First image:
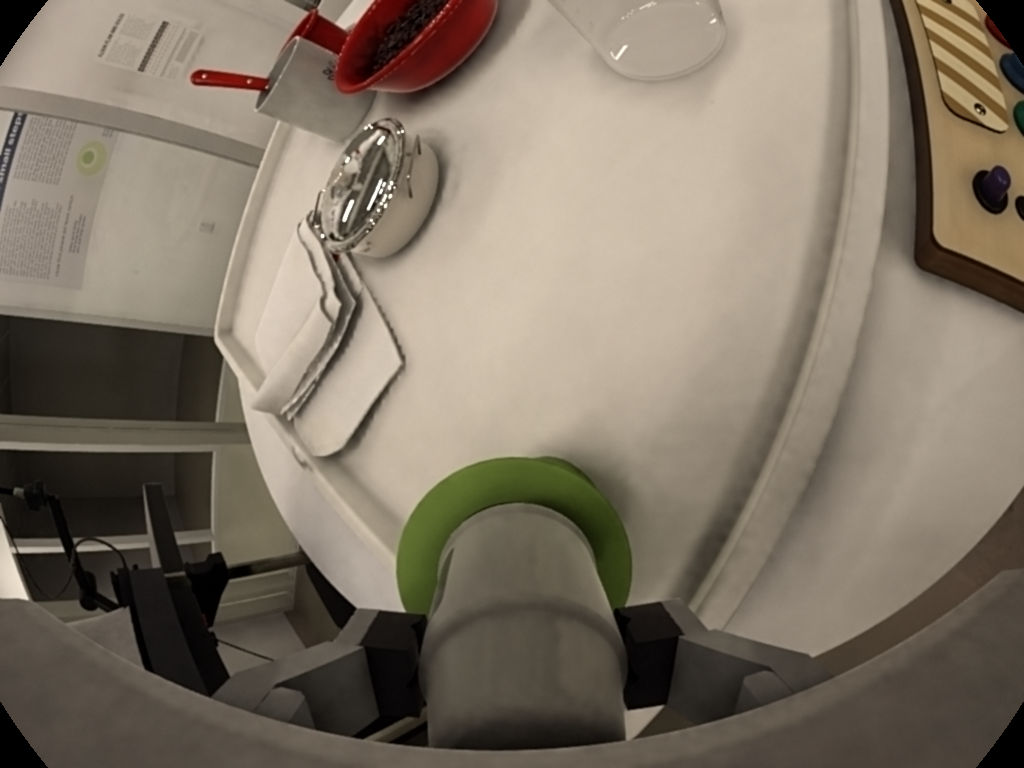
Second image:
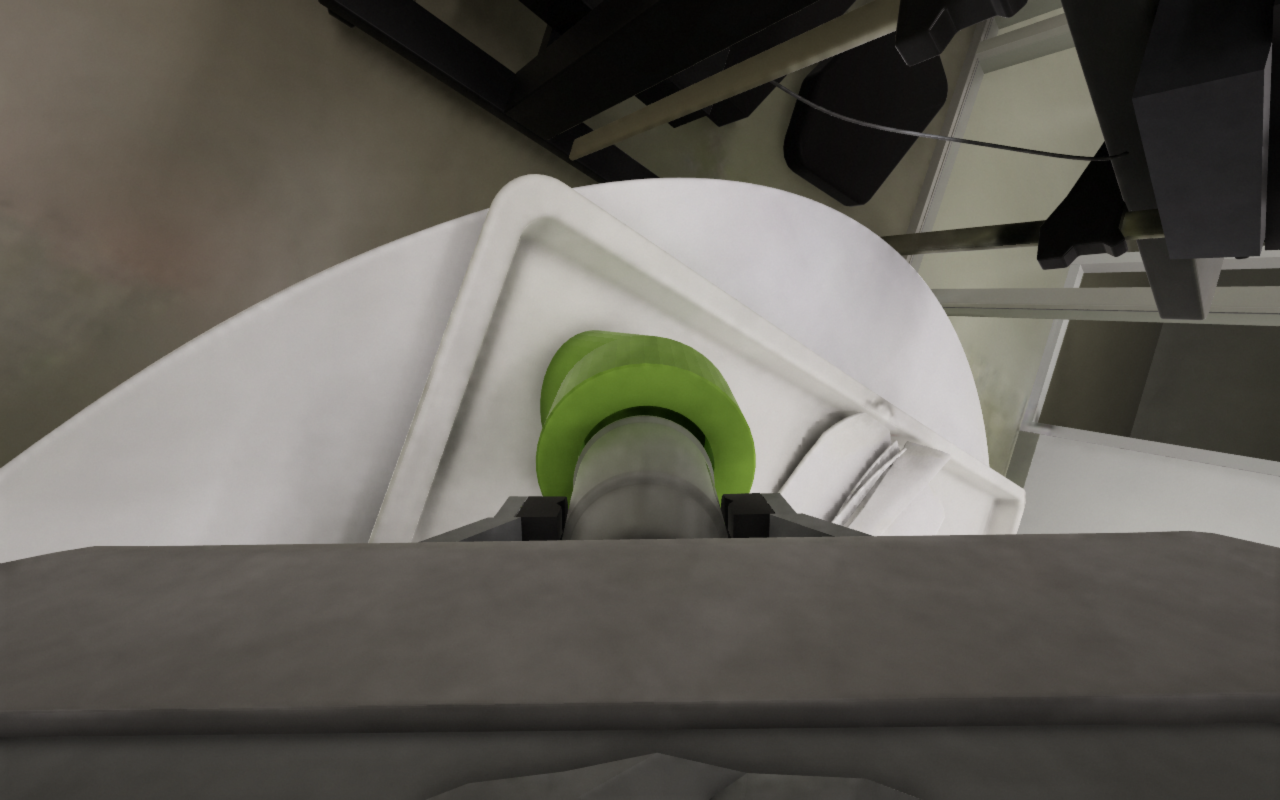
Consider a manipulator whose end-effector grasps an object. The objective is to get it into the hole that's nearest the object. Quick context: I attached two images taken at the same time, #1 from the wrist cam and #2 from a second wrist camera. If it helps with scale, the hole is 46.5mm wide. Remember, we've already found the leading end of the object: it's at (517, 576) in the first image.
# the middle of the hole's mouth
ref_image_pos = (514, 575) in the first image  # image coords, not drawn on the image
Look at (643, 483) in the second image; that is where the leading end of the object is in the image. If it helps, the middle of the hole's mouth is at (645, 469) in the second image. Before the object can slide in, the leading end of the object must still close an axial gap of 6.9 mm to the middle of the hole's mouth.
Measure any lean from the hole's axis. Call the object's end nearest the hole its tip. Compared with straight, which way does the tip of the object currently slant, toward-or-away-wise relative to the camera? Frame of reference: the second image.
Away from the camera

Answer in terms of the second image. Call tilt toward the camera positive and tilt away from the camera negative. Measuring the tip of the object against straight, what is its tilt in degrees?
-12°

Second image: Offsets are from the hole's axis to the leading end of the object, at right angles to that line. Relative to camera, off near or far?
Far

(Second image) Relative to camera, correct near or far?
Near

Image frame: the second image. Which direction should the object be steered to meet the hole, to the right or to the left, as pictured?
It should be steered to the right.

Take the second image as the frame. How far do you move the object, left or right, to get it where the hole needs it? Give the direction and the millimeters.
1 mm right
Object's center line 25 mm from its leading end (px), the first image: (519, 618)
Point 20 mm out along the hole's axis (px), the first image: (515, 592)
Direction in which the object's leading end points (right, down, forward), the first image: [-0.01, 0.03, 1.00]
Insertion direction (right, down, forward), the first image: [0.00, 0.23, 0.97]
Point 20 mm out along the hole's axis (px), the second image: (647, 501)
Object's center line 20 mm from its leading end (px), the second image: (644, 505)
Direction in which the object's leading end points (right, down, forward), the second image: [0.00, -0.16, 0.99]
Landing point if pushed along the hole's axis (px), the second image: (643, 472)
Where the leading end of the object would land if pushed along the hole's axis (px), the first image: (517, 571)
